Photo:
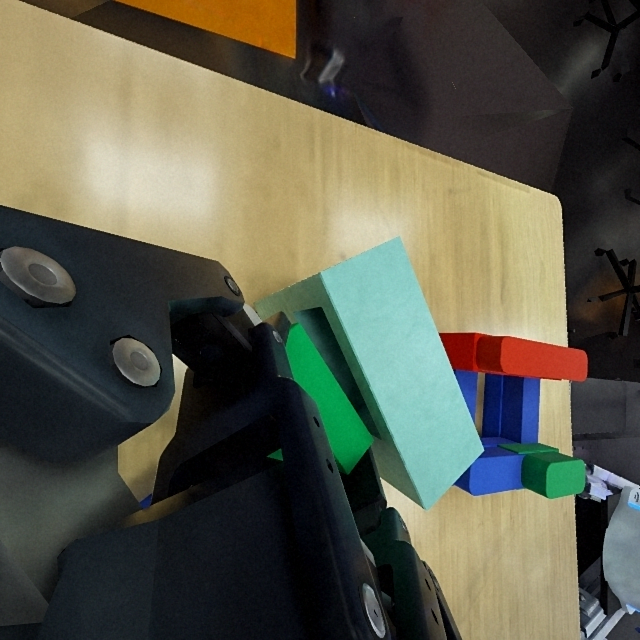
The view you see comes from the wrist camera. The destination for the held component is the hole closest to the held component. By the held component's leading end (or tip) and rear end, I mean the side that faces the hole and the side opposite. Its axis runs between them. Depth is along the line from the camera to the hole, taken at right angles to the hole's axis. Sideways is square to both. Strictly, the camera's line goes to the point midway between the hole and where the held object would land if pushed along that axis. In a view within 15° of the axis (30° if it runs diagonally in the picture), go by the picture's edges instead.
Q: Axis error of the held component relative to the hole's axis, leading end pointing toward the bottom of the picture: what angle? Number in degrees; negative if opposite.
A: -10

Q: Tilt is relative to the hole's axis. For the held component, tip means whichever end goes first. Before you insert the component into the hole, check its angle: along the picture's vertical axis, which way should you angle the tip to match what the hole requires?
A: Down

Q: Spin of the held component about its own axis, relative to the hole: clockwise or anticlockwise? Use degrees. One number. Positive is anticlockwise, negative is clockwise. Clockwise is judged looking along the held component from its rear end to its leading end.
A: 1

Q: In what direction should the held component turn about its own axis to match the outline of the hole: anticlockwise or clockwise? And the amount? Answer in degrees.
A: Clockwise, 1 deg

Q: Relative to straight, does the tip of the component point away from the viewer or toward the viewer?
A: away

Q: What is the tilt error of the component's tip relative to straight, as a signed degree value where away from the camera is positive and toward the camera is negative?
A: +7°
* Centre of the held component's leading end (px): [318, 383]
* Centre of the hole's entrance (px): [334, 371]
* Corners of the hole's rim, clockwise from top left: [292, 312], [321, 306], [382, 440], [344, 420]
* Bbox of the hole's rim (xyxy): [292, 306, 382, 440]
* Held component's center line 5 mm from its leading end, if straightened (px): [310, 388]
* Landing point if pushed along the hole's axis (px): [336, 371]
